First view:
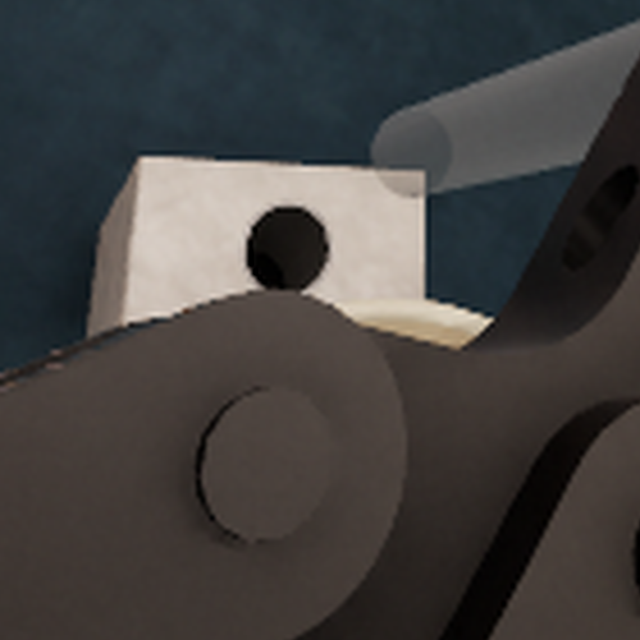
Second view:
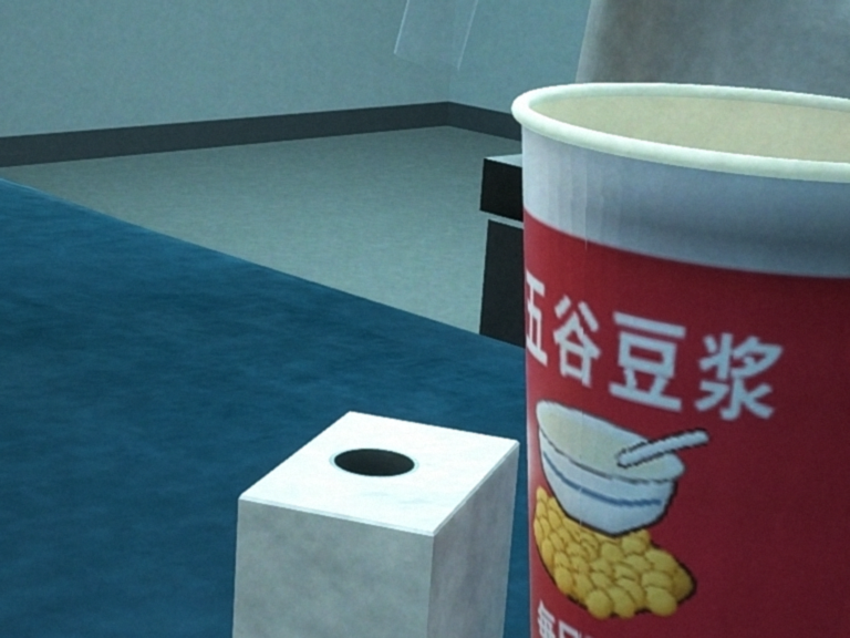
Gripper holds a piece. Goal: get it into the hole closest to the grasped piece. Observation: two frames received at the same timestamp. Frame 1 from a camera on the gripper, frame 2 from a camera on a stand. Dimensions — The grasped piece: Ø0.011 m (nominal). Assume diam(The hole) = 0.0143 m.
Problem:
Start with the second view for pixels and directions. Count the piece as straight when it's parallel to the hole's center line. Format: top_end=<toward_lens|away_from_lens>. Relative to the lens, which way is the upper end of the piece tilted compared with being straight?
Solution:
top_end=toward_lens

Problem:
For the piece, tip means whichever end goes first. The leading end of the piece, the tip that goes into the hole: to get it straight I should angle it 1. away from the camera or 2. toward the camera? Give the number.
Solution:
2

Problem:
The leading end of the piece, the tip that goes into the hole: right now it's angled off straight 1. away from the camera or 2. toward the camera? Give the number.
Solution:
1

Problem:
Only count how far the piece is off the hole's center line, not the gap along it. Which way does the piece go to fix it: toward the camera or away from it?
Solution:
Away from the camera, 2 mm.

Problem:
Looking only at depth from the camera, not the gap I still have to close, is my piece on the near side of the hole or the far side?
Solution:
It's on the near side.

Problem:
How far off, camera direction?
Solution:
2 mm too close to the camera.

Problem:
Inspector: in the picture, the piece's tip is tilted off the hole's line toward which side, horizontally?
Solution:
Left

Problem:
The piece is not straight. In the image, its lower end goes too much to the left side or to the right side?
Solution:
left

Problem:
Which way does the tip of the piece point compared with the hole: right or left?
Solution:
Left

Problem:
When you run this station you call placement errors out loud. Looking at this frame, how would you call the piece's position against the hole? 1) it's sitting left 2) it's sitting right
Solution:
2

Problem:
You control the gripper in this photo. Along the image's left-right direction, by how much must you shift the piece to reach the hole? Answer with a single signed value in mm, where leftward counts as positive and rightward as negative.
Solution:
+4 mm

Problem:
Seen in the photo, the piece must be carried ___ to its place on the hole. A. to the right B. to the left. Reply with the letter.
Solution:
B
